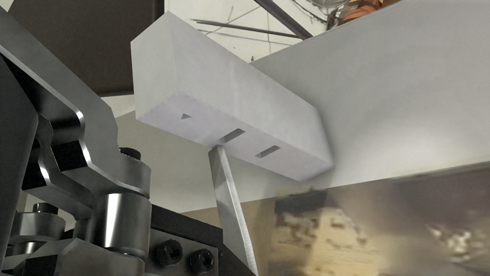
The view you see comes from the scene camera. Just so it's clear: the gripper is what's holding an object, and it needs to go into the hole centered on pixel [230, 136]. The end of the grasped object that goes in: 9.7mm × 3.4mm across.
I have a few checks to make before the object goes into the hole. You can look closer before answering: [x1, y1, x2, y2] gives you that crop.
[150, 80, 290, 220]
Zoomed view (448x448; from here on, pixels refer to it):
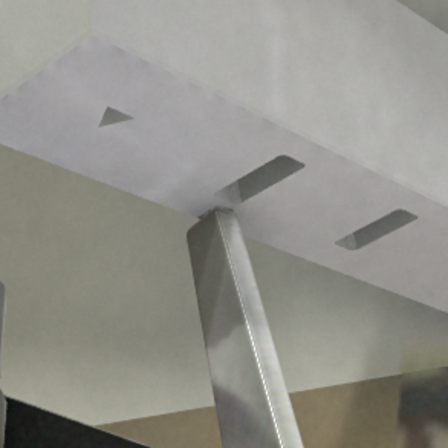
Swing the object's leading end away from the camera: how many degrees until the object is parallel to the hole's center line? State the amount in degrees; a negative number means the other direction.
-3
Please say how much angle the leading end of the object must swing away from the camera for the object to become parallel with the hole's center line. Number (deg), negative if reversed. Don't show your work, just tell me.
-3
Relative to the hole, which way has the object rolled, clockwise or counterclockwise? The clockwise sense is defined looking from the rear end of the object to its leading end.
counterclockwise
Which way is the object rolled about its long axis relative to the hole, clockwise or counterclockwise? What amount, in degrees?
counterclockwise, 11 degrees
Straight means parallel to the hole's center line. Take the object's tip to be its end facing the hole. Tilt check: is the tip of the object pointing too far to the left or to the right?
left
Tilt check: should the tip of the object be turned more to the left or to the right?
right
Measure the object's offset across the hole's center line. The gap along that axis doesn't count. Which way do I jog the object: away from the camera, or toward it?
toward
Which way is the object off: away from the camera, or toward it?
away
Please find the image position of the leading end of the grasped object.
(210, 219)
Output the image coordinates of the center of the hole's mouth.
(259, 180)
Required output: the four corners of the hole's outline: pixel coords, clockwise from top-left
(211, 194), (282, 153), (307, 165), (237, 205)
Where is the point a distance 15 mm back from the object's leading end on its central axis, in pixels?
(234, 330)
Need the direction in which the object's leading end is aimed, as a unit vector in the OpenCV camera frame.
[-0.22, -0.83, 0.51]
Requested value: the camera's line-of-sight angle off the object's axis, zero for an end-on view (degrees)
60 degrees
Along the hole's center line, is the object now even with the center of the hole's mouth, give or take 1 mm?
yes
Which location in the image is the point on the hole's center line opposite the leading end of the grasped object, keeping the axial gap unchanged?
(259, 180)
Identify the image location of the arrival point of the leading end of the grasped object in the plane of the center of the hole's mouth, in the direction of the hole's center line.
(210, 219)
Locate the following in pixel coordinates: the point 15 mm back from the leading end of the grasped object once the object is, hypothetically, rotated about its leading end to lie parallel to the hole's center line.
(229, 334)
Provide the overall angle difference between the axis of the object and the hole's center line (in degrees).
4 degrees
